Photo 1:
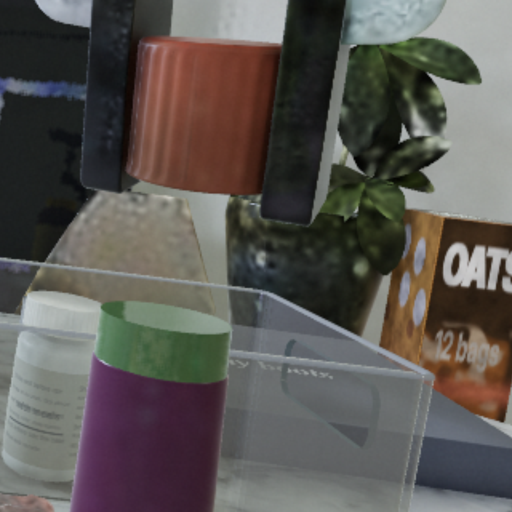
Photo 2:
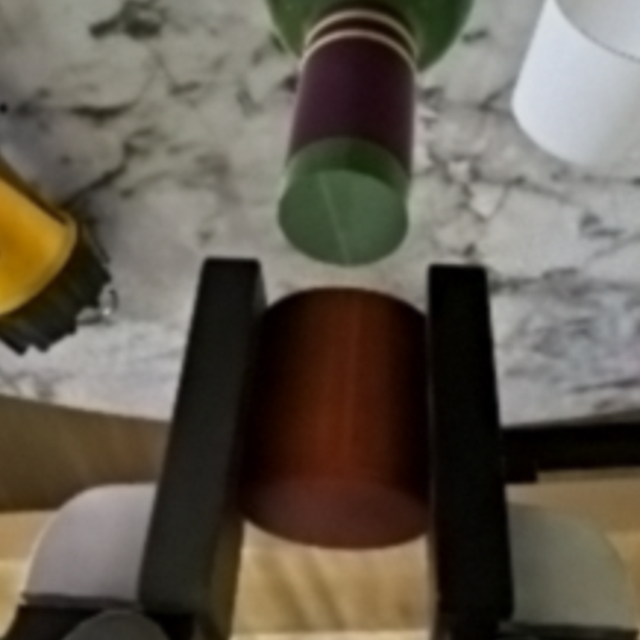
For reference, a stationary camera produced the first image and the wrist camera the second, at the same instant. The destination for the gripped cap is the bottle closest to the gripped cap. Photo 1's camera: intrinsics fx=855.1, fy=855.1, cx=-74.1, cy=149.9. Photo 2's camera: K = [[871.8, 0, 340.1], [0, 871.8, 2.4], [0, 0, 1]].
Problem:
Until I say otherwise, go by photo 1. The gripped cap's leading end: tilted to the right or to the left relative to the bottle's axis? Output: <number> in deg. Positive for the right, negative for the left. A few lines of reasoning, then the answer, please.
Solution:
Leading end at x=201, y=178
20 mm back along its center line: x=216, y=52
If it were straight, that would be at x=217, y=53
The difference has a component of 1.7 px to the left
At about 6.68 px/mm, that's 1.7 / 6.68 = 0.3 mm
Its tail end leans asin(0.3 / 20) = 1° that way, so its leading end points to the right
Final answer: +1
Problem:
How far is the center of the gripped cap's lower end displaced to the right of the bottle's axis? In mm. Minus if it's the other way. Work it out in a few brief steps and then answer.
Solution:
Leading end at x=201, y=178, bottle at x=165, y=315
Gap along the axis ≈ 22.6 mm
Pushed straight on, it lands at x=183, y=317
Its miss has a component of 17.8 px to the right
Scale that way ≈ 6.53 px/mm
Offset = 17.8 / 6.53 = 2.7 mm
Final answer: +2.7
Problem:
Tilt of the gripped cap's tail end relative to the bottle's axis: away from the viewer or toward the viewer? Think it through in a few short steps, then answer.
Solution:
If it were straight, the gripped cap would be seen about 88° from end-on
It's seen about 79° from end-on
Its tail end leans 88 - 79 = 9° toward the viewer, so its leading end points away from the viewer
Final answer: Toward
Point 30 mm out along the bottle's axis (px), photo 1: x=189, y=130
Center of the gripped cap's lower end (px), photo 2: x=346, y=335
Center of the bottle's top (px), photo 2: x=342, y=220
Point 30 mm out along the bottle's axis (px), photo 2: x=323, y=393
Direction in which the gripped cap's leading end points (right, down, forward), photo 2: [0.06, -0.64, 0.76]
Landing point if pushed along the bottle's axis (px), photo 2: x=357, y=212
